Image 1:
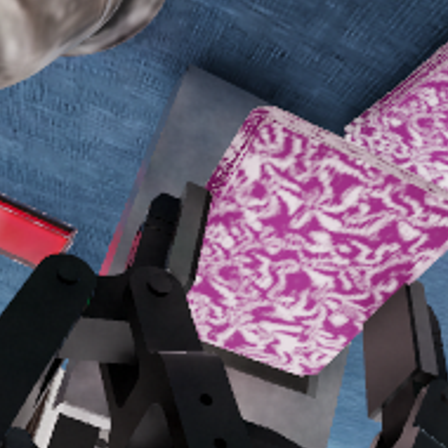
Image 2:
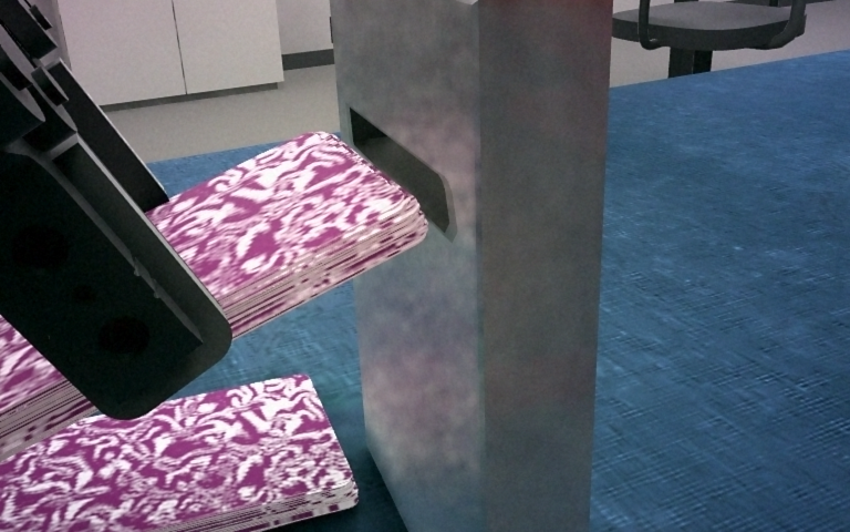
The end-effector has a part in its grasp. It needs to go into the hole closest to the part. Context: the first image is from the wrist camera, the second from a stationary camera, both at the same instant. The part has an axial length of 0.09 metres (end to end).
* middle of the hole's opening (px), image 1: (225, 351)
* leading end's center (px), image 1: (223, 342)
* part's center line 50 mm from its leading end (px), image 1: (296, 254)
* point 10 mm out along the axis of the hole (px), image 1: (238, 346)
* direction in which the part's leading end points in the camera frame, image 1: [-0.44, 0.55, 0.71]
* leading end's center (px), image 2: (375, 172)
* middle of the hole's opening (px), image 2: (391, 159)
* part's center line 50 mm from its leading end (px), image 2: (131, 292)
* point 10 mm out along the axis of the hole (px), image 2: (342, 166)
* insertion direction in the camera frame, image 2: [0.94, -0.17, 0.28]
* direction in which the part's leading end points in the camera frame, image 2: [0.87, -0.46, 0.20]
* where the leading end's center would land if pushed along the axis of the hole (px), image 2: (396, 169)
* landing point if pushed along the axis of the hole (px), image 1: (218, 344)
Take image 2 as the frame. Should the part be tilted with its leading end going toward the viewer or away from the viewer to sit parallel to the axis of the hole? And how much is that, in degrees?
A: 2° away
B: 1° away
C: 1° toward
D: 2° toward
A
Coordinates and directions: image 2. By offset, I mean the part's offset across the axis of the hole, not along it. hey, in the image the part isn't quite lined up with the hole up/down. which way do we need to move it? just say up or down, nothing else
up
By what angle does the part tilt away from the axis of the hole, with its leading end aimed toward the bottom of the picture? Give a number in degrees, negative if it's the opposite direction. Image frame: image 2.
-18
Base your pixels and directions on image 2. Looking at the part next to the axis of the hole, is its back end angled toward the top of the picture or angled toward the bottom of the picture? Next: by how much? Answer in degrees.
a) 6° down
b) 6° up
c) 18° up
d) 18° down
d
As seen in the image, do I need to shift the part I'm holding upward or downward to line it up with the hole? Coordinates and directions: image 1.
downward
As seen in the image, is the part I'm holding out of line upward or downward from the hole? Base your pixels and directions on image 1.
upward
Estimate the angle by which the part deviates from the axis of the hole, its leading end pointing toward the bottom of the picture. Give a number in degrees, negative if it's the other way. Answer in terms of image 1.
+15
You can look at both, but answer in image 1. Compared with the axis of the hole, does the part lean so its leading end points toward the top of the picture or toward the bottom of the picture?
down
